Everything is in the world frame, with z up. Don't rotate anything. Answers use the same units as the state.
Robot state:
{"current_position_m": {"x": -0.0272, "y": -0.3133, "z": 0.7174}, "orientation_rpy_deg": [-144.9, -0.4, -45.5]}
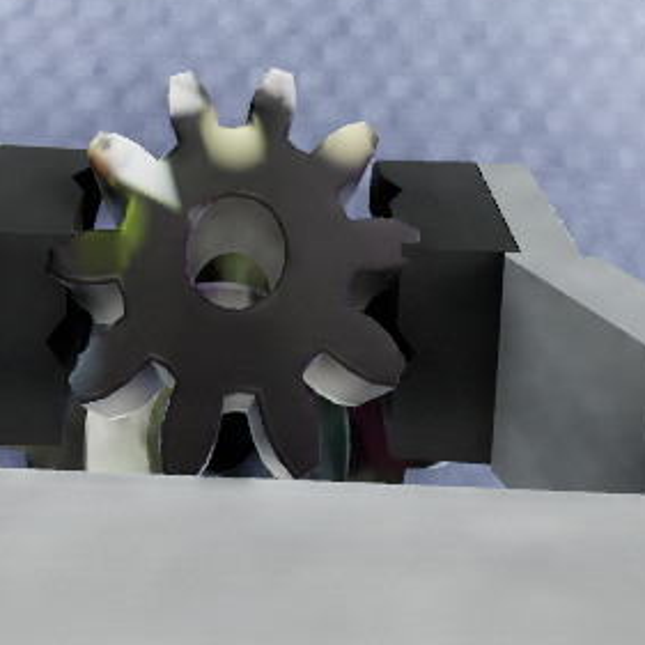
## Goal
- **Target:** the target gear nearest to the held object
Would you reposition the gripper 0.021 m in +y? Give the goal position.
{"x": -0.0272, "y": -0.2923, "z": 0.7174}
